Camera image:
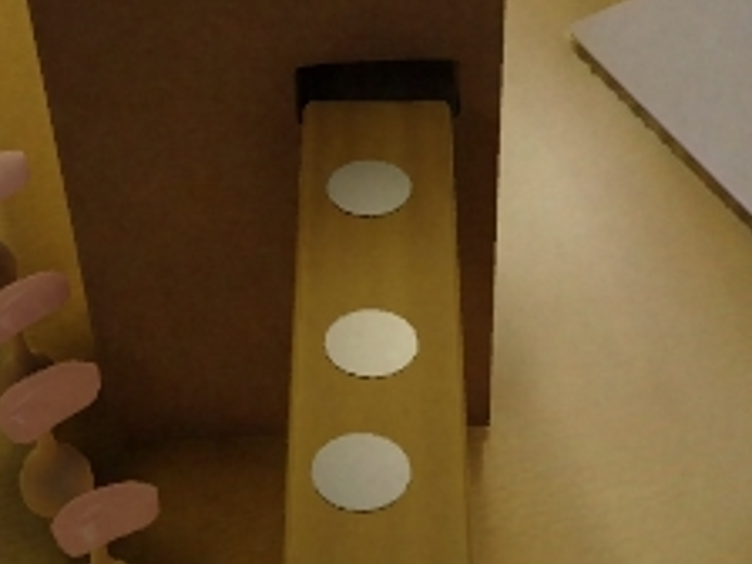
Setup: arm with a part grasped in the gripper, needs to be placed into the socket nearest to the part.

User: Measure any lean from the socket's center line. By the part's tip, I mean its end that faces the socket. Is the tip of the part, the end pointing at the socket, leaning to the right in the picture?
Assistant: Yes

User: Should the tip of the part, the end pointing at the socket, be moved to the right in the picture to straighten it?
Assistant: No

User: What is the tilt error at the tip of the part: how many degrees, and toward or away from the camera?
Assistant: 8.1° away from the camera
